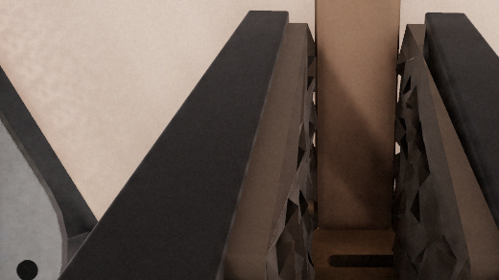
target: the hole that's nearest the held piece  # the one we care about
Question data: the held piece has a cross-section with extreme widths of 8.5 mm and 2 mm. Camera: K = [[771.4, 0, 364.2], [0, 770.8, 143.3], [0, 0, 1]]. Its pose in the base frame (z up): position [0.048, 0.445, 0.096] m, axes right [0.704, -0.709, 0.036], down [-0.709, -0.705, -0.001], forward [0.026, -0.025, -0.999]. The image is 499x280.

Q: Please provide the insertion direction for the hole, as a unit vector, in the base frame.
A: [-0.67, -0.65, -0.37]
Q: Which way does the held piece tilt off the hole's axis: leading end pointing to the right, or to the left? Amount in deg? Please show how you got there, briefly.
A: Leading end at (354,229)
20 mm back along its center line: (356,50)
If it were straight, that would be at (357,51)
The difference has a component of 0.6 px to the left
At about 9.95 px/mm, that's 0.6 / 9.95 = 0.1 mm
Its rear end leans asin(0.1 / 20) = 0° that way
So: 0°
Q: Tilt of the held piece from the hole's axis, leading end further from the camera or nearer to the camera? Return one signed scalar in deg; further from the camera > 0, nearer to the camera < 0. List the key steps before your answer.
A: If it were straight, the held piece would be seen about 62° from end-on
It's seen about 63° from end-on
Its rear end leans 63 - 62 = 1° further from the camera, so its leading end points nearer to the camera
So: -1
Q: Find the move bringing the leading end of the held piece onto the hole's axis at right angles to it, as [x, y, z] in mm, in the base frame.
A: [0.6, -1.8, 2.0]
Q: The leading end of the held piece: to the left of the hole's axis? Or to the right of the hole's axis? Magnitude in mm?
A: Left, 1.8 mm
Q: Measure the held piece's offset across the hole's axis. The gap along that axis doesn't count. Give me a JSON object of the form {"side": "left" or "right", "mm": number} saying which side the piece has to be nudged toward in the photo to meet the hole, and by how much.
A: {"side": "right", "mm": 1.8}
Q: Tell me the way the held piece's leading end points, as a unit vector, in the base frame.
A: [-0.67, -0.66, -0.35]
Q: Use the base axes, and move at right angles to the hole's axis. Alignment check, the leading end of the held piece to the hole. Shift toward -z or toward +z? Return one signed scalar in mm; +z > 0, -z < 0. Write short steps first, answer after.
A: Move to the right ≈ 1.8 mm, along [0.69, -0.72, 0.04]
Move further from the camera ≈ -2.0 mm, along [0.29, 0.23, -0.93]
z: 1.8 × 0.04 + -2.0 × -0.93 = 1.9 mm
So: +1.9
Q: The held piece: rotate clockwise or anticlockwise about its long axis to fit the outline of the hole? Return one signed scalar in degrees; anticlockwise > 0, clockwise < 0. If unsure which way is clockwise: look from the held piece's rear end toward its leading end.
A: -1
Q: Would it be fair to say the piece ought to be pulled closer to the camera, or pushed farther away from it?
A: pulled
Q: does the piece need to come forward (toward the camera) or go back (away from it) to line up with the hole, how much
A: forward, 2.0 mm
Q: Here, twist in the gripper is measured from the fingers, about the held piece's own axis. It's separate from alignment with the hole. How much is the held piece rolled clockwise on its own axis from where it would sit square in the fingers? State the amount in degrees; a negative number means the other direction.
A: -2
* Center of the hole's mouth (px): (369,260)
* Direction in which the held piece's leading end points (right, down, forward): [-0.02, 0.94, 0.35]
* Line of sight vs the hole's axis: 60°
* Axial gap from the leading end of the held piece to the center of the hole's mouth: 2.8 mm
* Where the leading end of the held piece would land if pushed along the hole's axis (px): (353,251)
